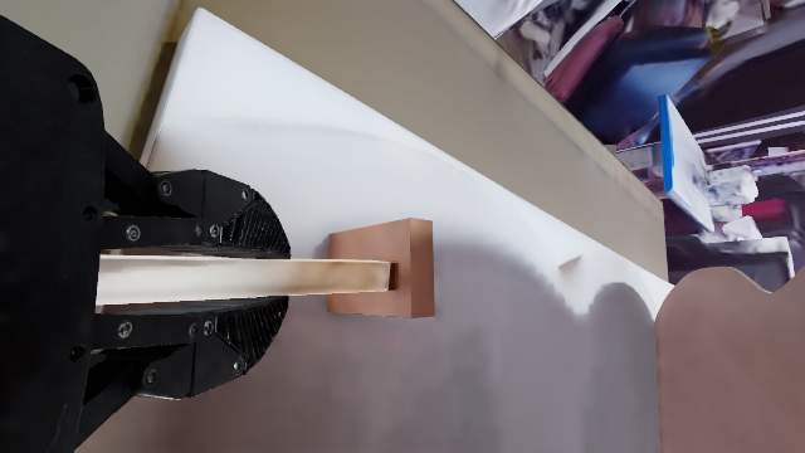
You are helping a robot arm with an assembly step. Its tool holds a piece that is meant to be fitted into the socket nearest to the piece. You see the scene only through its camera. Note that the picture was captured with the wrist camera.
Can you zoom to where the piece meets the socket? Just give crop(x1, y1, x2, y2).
crop(290, 230, 440, 380)
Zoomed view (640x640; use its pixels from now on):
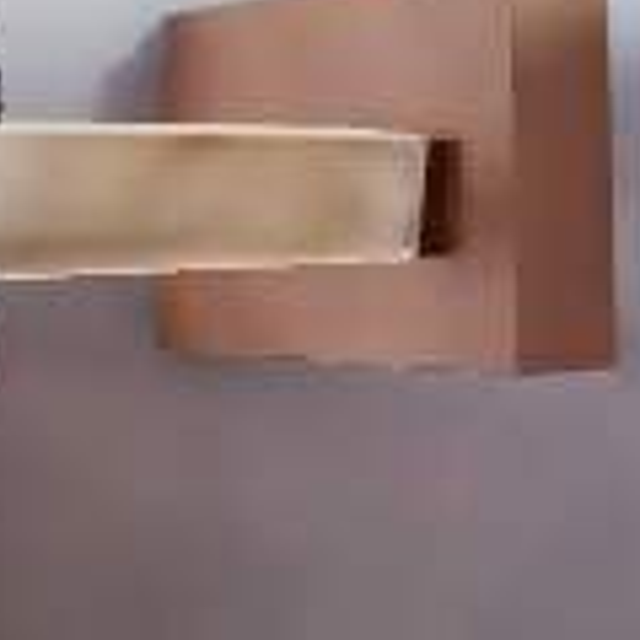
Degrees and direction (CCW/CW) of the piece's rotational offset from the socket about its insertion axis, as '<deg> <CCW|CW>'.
7 CW
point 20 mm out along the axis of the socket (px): [305, 193]
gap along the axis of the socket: 3.3 mm
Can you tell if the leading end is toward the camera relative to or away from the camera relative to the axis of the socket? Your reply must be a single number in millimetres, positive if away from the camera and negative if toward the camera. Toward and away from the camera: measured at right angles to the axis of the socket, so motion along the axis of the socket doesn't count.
2.4
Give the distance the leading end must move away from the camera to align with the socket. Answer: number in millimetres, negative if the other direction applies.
-2.4
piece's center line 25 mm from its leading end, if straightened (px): [246, 189]
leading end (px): [386, 191]
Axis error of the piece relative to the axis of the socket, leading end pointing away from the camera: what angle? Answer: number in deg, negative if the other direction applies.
-2
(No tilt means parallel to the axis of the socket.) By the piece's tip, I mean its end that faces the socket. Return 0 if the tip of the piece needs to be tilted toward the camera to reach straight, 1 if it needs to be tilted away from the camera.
1
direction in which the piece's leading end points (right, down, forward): [0.76, 0.08, 0.65]
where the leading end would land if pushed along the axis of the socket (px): [402, 191]
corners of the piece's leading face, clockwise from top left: [351, 128], [431, 137], [423, 259], [343, 242]
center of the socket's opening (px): [413, 194]
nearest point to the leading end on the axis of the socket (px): [396, 194]
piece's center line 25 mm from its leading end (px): [243, 191]
